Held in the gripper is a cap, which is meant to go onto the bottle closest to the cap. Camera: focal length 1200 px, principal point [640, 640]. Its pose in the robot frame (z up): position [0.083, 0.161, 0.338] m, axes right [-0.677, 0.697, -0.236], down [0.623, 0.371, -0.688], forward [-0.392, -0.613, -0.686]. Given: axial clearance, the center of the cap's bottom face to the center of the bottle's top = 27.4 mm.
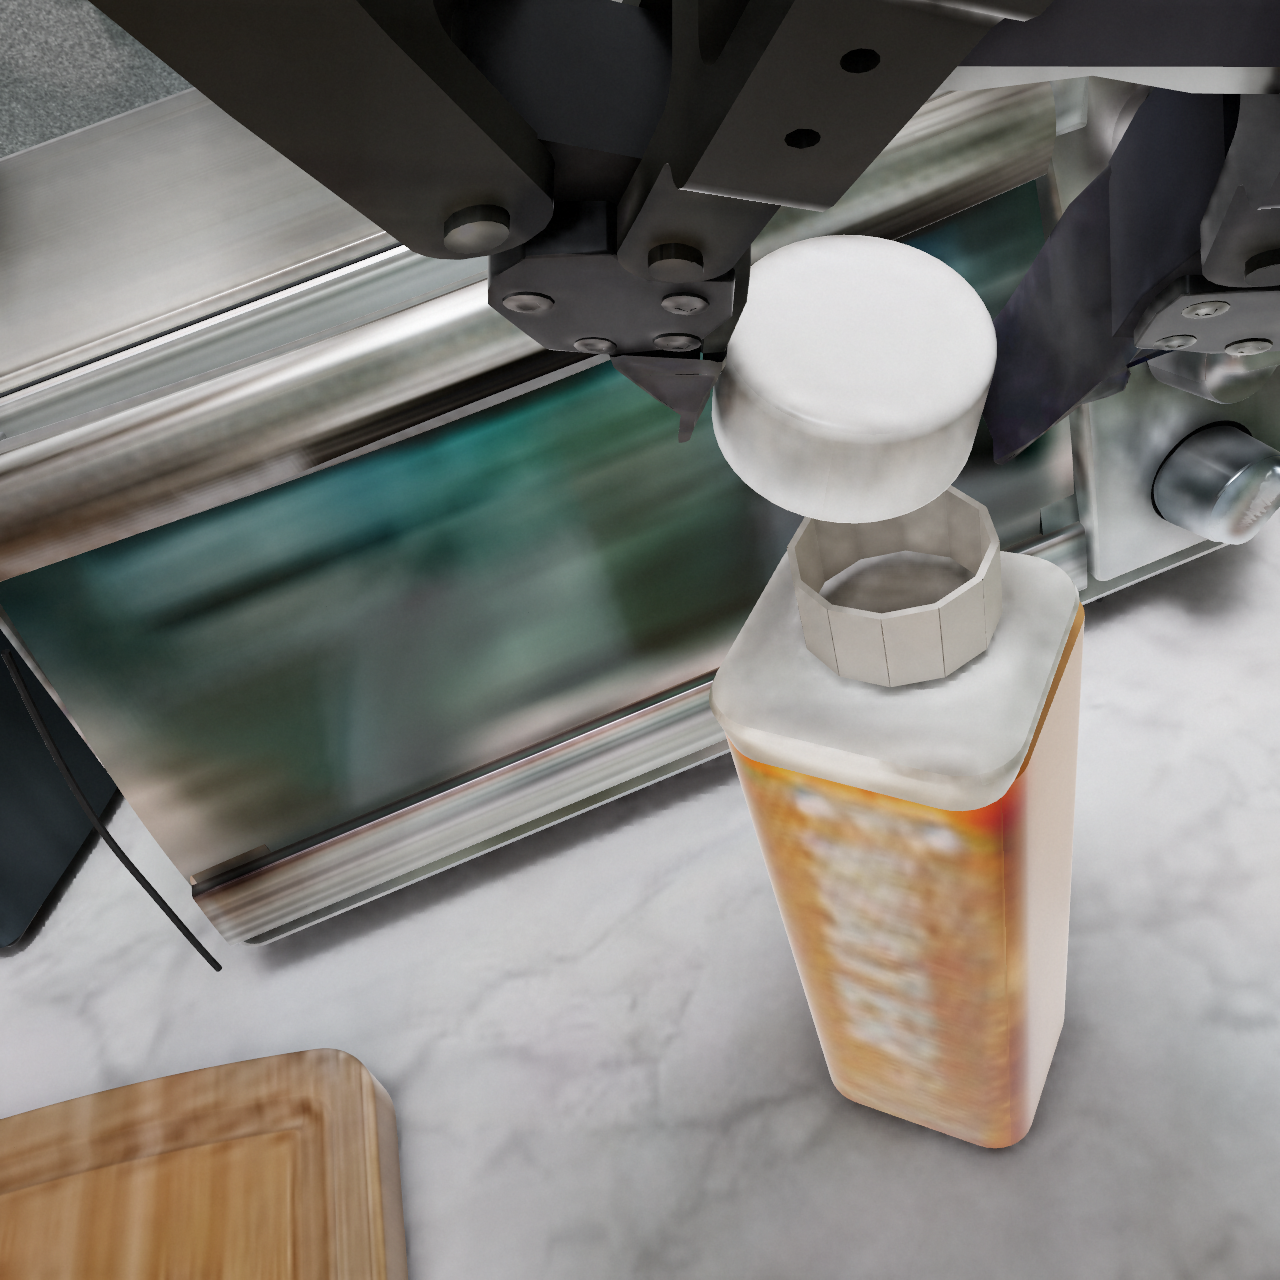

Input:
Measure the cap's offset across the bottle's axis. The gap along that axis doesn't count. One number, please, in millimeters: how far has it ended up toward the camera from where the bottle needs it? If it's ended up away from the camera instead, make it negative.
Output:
-0.7 mm
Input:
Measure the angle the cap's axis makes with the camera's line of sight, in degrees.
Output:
42°
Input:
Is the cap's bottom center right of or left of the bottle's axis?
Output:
Left
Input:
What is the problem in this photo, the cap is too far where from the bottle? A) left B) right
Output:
A
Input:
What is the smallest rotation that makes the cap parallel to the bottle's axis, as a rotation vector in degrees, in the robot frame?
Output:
[20, -1, 0]
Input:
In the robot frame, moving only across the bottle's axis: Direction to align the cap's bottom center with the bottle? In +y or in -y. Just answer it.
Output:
+y
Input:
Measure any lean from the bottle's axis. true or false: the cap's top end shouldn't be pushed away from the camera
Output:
false
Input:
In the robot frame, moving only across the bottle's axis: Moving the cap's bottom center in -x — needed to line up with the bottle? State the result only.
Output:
Yes
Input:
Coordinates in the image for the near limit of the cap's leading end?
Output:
[846, 527]
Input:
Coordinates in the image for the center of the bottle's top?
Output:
[890, 545]
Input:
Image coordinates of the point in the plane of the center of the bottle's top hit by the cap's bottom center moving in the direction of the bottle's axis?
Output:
[859, 547]
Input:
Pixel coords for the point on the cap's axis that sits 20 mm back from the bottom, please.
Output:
[860, 331]
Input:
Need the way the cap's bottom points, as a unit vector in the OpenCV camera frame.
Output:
[0.00, 0.51, 0.86]
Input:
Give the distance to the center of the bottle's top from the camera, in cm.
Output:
21.8 cm
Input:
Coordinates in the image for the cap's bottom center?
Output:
[840, 422]
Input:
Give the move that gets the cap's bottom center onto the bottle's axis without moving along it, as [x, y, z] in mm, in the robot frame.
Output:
[-3.1, 4.5, 0.0]
